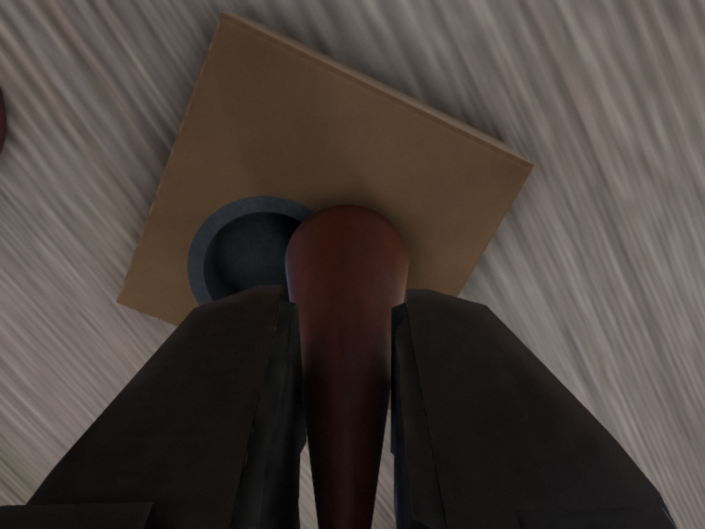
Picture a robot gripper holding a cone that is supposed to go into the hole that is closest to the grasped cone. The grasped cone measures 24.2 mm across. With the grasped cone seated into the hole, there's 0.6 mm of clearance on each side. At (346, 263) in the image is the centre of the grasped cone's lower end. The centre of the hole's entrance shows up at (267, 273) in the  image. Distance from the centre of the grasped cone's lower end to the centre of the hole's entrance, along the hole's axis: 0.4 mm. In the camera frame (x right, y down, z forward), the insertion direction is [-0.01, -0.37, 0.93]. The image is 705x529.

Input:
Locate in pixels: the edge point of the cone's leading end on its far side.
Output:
(337, 318)

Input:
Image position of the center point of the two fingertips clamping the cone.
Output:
(345, 364)

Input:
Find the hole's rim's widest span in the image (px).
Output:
129 px

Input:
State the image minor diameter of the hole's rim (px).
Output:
117 px

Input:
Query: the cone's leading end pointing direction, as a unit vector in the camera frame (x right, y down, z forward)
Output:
[-0.01, -0.35, 0.94]

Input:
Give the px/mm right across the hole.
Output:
5.1

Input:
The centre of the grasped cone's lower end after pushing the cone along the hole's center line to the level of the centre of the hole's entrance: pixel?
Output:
(346, 262)

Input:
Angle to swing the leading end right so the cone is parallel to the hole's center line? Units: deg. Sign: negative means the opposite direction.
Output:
-0.2

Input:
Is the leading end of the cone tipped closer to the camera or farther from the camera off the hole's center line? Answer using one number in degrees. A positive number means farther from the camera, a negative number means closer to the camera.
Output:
+1.1

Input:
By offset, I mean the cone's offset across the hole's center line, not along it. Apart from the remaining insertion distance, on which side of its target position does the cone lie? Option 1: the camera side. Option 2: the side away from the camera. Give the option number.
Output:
1
